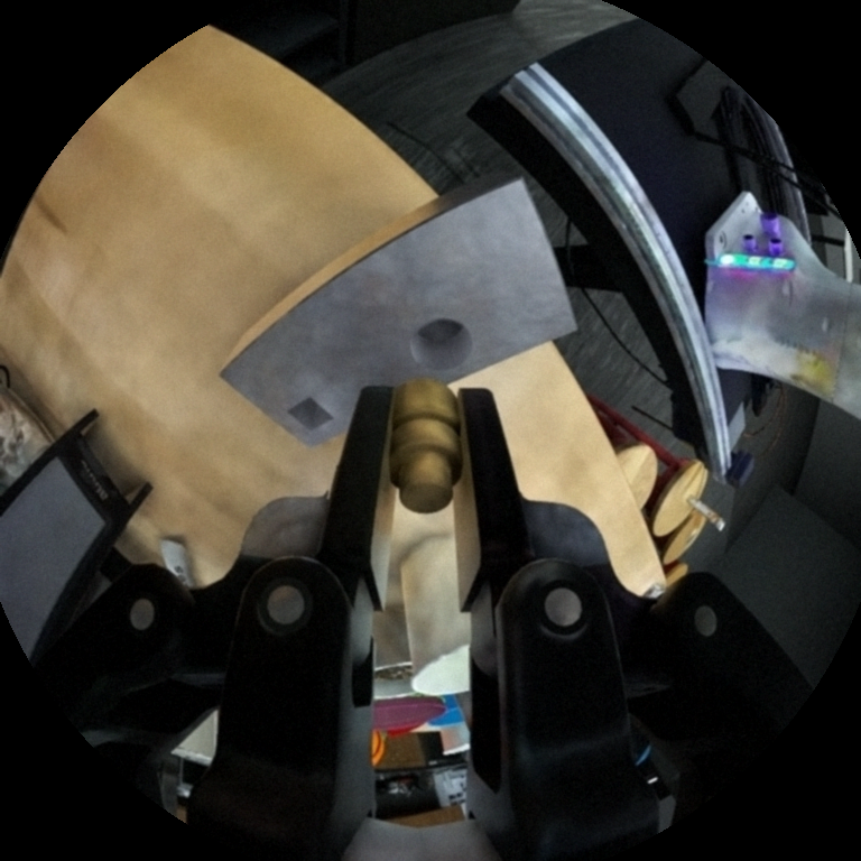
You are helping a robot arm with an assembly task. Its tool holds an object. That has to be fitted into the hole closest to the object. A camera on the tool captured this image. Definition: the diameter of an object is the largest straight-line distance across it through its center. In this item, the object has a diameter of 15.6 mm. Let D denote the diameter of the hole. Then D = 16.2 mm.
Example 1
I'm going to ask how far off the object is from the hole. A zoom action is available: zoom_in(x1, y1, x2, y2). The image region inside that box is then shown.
zoom_in(300, 260, 590, 550)
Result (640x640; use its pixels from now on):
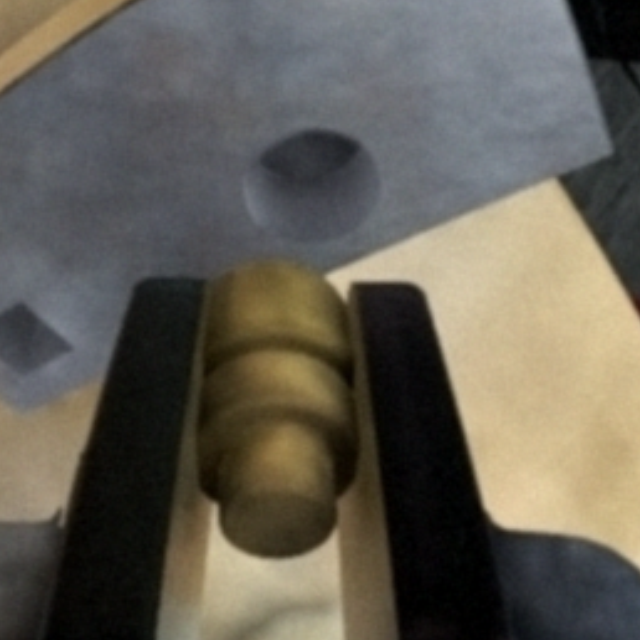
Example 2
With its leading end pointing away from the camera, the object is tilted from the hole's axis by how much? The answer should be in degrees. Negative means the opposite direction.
10.8
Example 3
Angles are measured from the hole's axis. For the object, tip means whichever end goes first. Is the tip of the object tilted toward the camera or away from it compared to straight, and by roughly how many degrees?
Away from the camera, 10.8°
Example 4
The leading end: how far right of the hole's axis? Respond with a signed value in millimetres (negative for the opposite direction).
-6
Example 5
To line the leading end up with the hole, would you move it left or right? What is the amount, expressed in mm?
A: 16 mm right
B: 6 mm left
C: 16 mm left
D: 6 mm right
D
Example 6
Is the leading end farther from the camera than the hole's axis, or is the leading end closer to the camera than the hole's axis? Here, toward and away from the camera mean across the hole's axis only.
farther
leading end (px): (270,328)
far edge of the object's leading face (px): (276,390)
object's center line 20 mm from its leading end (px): (274,482)
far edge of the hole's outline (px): (315,243)
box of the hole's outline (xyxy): [243, 129, 380, 243]
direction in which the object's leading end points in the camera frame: [-0.04, -0.62, 0.78]
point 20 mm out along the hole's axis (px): (326,307)
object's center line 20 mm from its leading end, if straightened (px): (277,511)
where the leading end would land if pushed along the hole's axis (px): (265,202)
